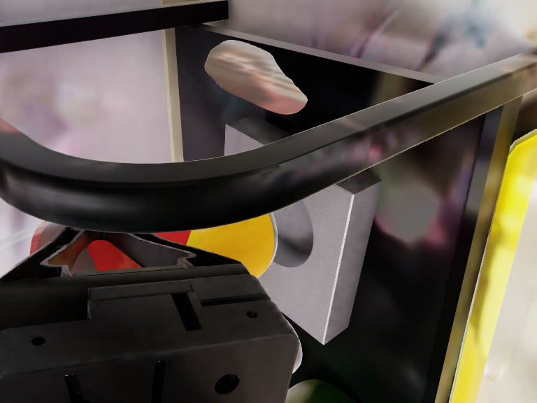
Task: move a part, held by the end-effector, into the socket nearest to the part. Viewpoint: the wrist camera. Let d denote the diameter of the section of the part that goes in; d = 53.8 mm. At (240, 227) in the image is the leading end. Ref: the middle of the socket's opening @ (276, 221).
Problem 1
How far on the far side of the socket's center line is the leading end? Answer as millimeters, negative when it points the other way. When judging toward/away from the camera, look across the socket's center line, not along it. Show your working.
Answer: Leading end at (240, 227), socket at (276, 221)
Gap along the axis ≈ 29.4 mm
Pushed straight in, it lands at (281, 208)
Its miss has a component of 10.6 px closer to the camera
Scale that way ≈ 1.14 px/mm
Offset = 10.6 / 1.14 = 9.3 mm
So: -9.3
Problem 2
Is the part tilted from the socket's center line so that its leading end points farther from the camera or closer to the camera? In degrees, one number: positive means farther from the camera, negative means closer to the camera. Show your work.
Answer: If it were straight, the part would be seen about 56° from end-on
It's seen about 46° from end-on
Its tail end leans 56 - 46 = 10° closer to the camera, so its leading end points farther from the camera
So: +10
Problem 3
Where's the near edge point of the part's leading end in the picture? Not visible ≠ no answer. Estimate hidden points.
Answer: (274, 211)
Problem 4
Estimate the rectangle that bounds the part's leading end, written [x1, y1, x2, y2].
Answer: [206, 178, 279, 275]
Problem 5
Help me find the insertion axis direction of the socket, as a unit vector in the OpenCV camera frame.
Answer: [0.72, -0.32, 0.62]
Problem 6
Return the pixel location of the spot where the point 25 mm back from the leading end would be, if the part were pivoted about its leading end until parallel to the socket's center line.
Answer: (201, 246)
